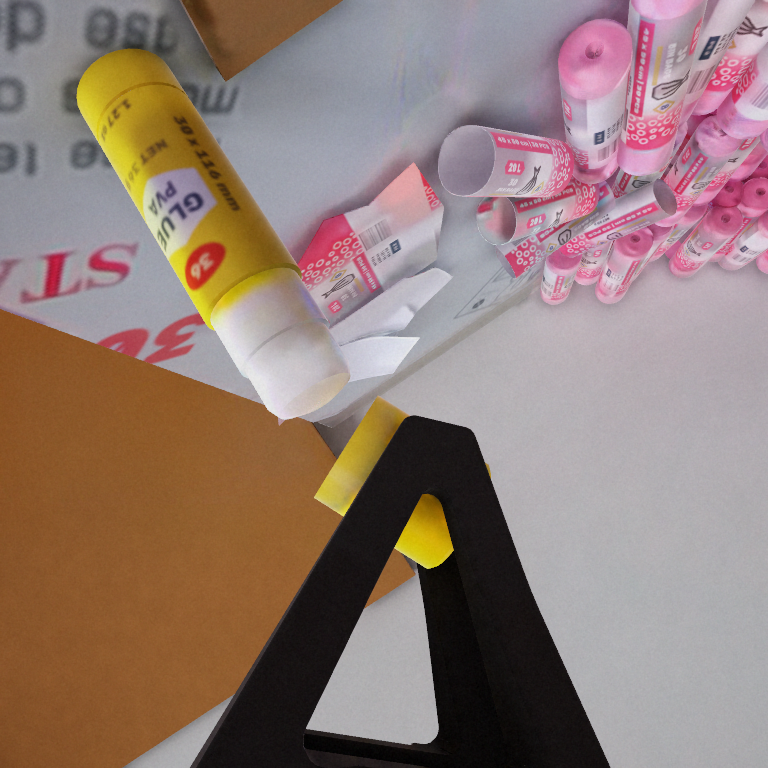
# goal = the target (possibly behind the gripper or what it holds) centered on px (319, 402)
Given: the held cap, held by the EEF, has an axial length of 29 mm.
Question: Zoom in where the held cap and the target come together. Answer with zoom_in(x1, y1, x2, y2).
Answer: zoom_in(220, 310, 510, 600)
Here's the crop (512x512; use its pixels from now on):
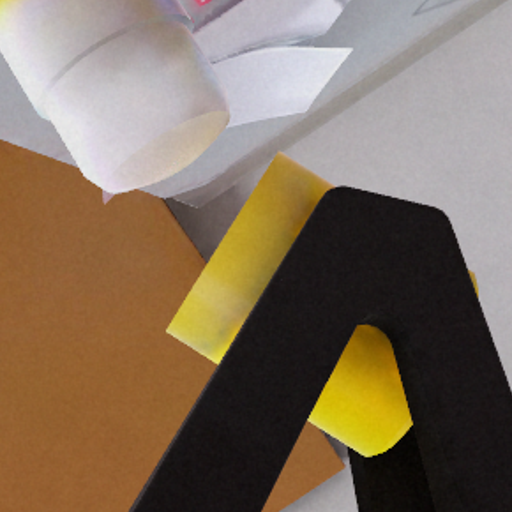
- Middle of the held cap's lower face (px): (223, 240)
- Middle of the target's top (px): (175, 162)
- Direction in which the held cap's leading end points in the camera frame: [-0.85, -0.53, 0.01]
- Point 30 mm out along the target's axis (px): (306, 369)
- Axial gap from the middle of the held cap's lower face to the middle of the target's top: 11.5 mm
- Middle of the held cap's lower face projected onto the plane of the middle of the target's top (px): (174, 162)
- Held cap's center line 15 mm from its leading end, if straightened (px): (289, 345)
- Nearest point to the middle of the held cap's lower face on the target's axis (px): (224, 239)
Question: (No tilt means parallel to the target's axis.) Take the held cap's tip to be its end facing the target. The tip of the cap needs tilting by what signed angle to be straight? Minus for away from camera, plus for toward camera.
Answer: -9.3°
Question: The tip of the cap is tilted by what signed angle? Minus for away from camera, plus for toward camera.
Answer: +9.3°
